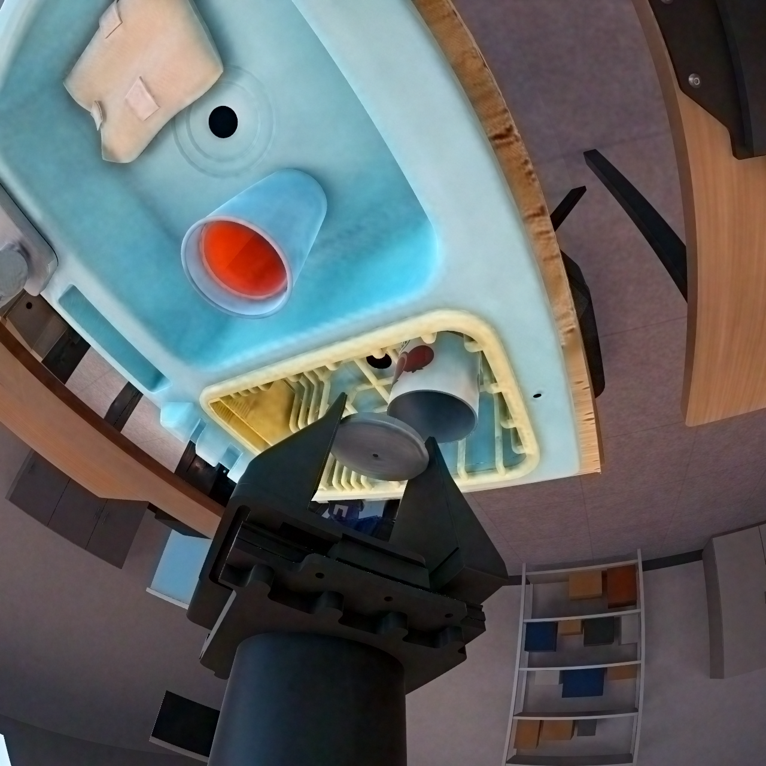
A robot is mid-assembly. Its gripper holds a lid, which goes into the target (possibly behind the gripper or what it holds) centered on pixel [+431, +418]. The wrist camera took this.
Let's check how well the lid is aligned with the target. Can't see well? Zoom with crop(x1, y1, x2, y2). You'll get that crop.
crop(250, 290, 520, 560)
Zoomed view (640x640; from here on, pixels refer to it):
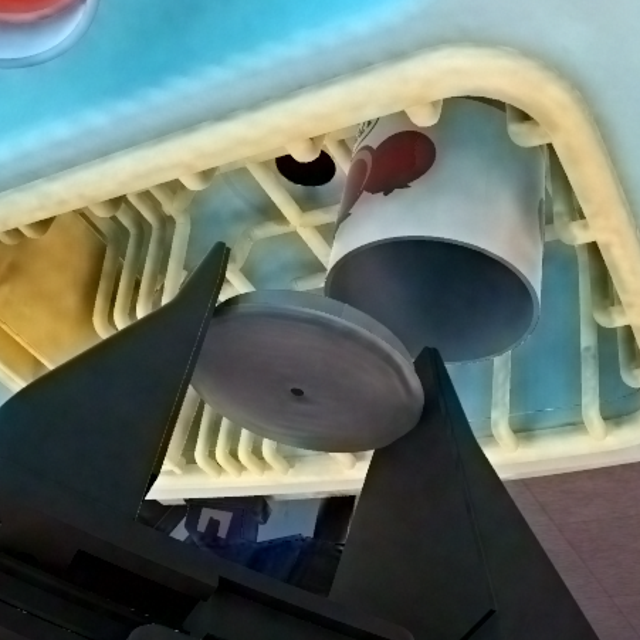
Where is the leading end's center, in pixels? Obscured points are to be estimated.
[307, 359]
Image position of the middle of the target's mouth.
[430, 304]
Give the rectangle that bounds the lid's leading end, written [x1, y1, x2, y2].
[203, 288, 415, 418]
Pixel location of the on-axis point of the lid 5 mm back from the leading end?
[301, 380]
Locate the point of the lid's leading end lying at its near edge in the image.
[313, 292]
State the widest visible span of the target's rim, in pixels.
205 px
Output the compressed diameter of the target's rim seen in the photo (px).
121 px
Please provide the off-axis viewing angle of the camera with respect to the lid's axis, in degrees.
57°
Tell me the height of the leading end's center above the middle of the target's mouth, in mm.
19.5 mm
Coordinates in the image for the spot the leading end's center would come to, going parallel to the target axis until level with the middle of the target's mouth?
[325, 277]
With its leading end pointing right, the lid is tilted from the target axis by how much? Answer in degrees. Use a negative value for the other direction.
3
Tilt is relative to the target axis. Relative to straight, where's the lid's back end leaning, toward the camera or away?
It's leaning toward the camera.
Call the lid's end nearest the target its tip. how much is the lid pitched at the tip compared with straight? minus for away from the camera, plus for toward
-2°
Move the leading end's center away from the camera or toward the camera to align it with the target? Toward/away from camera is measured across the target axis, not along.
away
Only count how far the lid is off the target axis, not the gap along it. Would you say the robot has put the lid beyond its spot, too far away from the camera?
No
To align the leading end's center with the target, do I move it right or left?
right
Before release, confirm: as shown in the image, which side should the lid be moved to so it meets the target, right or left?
Right
